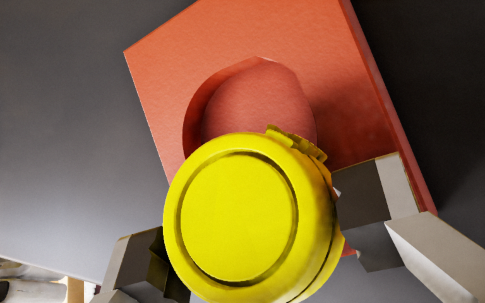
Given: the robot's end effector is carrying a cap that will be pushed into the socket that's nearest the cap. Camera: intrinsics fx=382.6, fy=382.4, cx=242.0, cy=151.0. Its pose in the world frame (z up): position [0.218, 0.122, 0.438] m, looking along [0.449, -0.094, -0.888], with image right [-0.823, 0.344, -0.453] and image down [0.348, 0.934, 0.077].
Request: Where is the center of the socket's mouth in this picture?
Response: [245, 136]
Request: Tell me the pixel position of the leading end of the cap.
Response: [265, 217]
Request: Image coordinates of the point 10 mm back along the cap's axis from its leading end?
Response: [249, 214]
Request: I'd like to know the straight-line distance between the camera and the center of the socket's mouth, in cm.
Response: 11.4 cm
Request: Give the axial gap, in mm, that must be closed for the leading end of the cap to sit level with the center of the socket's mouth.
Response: 10 mm
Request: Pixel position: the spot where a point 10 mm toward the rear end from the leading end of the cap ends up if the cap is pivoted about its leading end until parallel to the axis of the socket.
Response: [249, 226]
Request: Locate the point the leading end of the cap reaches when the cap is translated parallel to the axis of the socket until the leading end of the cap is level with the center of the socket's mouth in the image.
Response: [279, 209]
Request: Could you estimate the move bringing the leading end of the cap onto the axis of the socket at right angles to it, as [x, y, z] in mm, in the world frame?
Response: [2.1, -23.7, 0.0]
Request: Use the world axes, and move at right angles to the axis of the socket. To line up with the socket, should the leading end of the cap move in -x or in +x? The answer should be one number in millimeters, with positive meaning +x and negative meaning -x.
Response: 2
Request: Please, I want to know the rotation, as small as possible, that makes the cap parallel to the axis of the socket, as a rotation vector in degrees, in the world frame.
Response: [-16, 6, 0]
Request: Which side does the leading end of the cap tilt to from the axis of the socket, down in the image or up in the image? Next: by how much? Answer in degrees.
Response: 17 degrees down
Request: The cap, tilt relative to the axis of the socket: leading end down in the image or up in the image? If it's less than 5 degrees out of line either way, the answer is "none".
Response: Down
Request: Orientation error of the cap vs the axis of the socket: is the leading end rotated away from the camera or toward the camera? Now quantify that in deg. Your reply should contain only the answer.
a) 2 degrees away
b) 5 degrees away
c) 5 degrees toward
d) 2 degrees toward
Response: b
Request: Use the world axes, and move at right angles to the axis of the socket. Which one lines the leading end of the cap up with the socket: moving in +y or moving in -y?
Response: -y
